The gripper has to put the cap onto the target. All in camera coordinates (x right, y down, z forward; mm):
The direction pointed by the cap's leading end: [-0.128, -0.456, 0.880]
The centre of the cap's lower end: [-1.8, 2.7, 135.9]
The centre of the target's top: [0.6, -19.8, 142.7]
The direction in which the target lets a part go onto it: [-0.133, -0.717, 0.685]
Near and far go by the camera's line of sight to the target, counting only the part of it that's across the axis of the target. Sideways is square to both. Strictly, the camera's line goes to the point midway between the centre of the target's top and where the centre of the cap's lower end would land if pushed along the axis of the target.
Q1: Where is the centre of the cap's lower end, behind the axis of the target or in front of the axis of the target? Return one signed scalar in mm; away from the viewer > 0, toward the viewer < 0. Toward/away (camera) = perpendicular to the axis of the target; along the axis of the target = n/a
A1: 10
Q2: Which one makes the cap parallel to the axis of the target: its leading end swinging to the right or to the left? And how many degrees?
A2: 3° right
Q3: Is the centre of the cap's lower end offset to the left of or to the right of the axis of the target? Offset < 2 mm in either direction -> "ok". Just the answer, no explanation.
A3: left
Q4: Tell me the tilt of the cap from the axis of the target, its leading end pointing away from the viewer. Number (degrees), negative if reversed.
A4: 19
